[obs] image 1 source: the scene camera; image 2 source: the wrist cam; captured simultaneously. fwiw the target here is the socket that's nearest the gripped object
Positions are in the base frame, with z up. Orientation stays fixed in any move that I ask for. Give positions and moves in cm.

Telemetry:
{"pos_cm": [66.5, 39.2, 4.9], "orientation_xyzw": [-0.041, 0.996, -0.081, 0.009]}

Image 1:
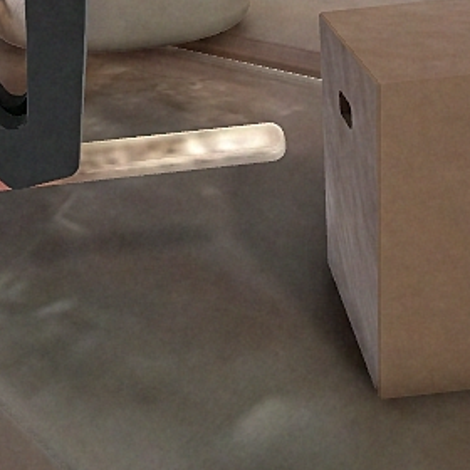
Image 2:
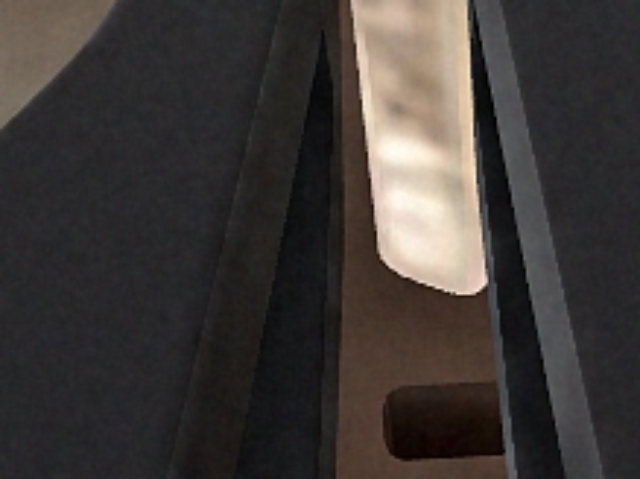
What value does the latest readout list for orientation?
[-0.041, 0.996, -0.081, 0.009]
